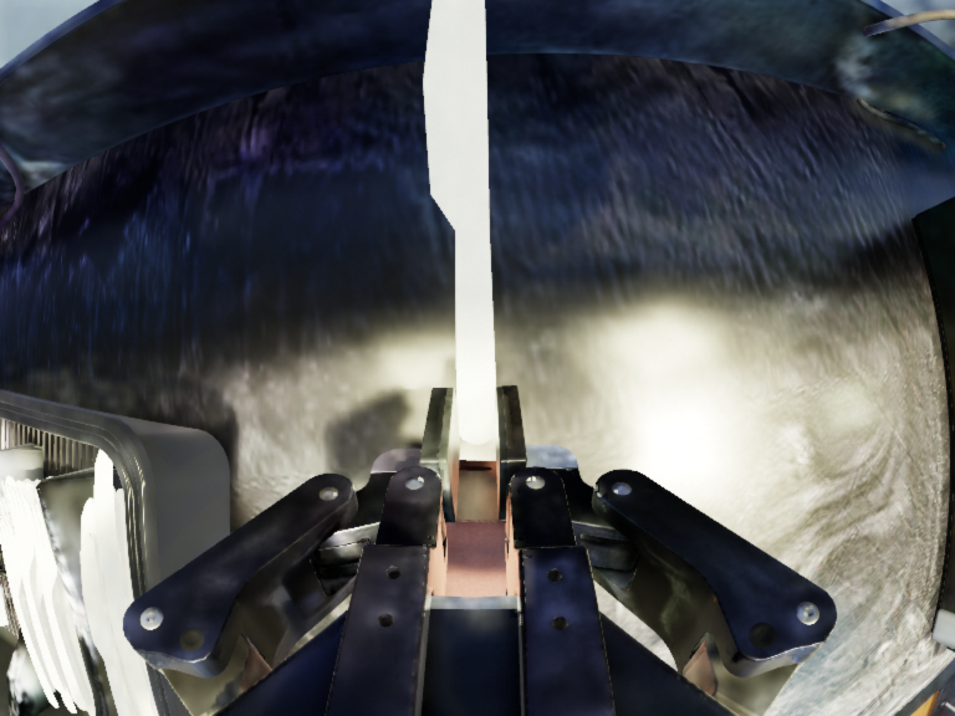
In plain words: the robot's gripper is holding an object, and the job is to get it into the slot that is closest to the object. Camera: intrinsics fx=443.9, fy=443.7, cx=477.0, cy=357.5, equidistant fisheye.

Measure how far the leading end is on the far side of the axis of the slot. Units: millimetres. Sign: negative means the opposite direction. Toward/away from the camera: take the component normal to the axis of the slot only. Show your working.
Leading end at (478, 443), slot at (471, 468)
Gap along the axis ≈ 7.5 mm
Pushed straight in, it lands at (477, 461)
Its miss has a component of 7.9 px away from the camera
Scale that way ≈ 1.91 px/mm
Offset = 7.9 / 1.91 = 4.1 mm
So: 4.1
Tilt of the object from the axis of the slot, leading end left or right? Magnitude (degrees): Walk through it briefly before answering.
Leading end at (478, 443)
50 mm back along its center line: (470, 295)
If it were straight, that would be at (488, 295)
The difference has a component of 18.6 px left
At about 3.64 px/mm, that's 18.6 / 3.64 = 5.1 mm
Its rear end leans asin(5.1 / 50) = 6° that way, so its leading end points right
So: 6 degrees right
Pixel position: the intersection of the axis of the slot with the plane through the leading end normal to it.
(473, 450)
